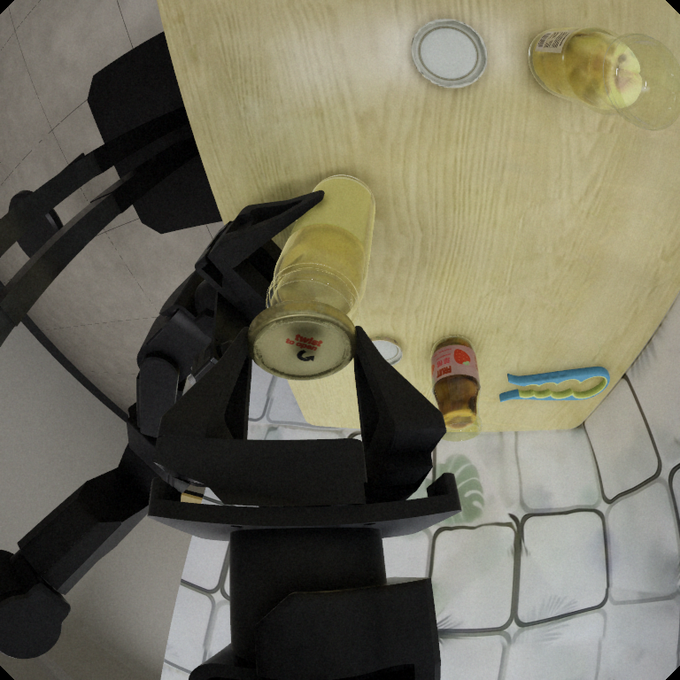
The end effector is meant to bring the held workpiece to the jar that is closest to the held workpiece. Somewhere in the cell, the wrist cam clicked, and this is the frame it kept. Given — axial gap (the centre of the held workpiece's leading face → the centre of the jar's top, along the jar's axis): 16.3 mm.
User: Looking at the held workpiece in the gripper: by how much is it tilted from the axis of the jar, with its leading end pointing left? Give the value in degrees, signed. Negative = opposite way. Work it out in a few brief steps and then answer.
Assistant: Leading end at (302, 339)
10 mm back along its center line: (302, 354)
If it were straight, that would be at (298, 354)
The difference has a component of 4.0 px right
At about 2.02 px/mm, that's 4.0 / 2.02 = 2.0 mm
Its rear end leans asin(2.0 / 10) = 12° that way, so its leading end points left
Final answer: 12
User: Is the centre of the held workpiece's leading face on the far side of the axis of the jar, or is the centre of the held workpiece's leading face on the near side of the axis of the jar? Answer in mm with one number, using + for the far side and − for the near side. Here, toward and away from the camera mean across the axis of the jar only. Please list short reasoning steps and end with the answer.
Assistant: Leading end at (302, 339), jar at (310, 314)
Gap along the axis ≈ 16.3 mm
Pushed straight on, it lands at (308, 316)
Its miss has a component of 3.2 px to the far side
Scale that way ≈ 1.25 px/mm
Offset = 3.2 / 1.25 = 2.6 mm
Final answer: 2.6
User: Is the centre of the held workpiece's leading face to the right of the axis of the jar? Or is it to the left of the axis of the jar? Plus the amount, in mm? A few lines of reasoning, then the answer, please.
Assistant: Leading end at (302, 339), jar at (310, 314)
Gap along the axis ≈ 16.3 mm
Pushed straight on, it lands at (308, 316)
Its miss has a component of 0.6 px left
Scale that way ≈ 1.83 px/mm
Offset = 0.6 / 1.83 = 0.3 mm
Final answer: left, 0.3 mm
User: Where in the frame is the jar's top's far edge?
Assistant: (302, 341)
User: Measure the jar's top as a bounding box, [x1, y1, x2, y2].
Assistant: [265, 277, 356, 344]
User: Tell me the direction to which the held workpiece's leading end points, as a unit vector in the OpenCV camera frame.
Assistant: [-0.07, -0.76, 0.64]
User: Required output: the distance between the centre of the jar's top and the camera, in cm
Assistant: 17.6 cm
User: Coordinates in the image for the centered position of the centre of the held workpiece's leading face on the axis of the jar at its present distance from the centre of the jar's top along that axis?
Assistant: (303, 336)
